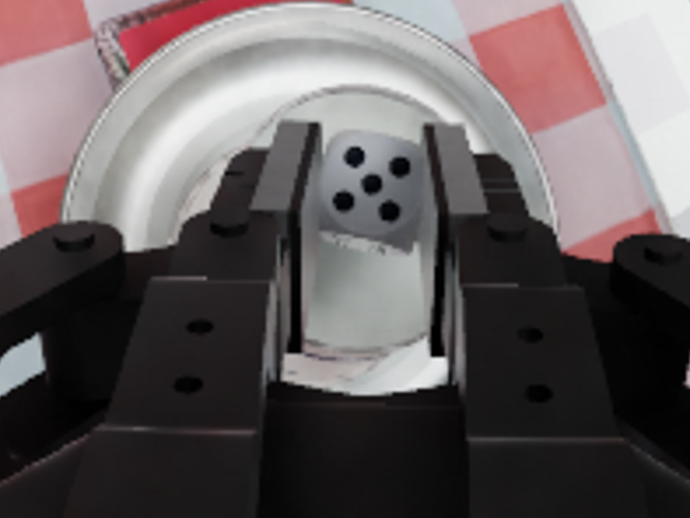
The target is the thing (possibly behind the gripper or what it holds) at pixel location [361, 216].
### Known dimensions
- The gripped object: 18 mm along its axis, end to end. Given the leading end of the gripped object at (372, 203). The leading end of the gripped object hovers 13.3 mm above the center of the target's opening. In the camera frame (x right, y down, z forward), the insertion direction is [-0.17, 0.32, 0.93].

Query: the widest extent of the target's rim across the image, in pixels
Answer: 261
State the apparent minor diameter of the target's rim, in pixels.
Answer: 254
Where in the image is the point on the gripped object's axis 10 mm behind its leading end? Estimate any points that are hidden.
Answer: (372, 192)
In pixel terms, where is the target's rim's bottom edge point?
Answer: (362, 349)
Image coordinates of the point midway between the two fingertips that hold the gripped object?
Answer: (370, 194)
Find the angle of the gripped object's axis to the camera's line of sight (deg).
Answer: 10
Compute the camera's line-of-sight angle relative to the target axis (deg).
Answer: 14
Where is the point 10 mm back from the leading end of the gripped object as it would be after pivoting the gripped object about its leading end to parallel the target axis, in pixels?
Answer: (385, 193)
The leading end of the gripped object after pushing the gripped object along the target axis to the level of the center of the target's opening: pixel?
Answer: (357, 214)
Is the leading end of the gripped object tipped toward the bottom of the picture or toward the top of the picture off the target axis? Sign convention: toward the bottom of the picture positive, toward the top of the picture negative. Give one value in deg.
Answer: 1
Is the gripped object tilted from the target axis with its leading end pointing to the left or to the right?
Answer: Right
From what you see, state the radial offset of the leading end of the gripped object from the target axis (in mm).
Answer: 0.9
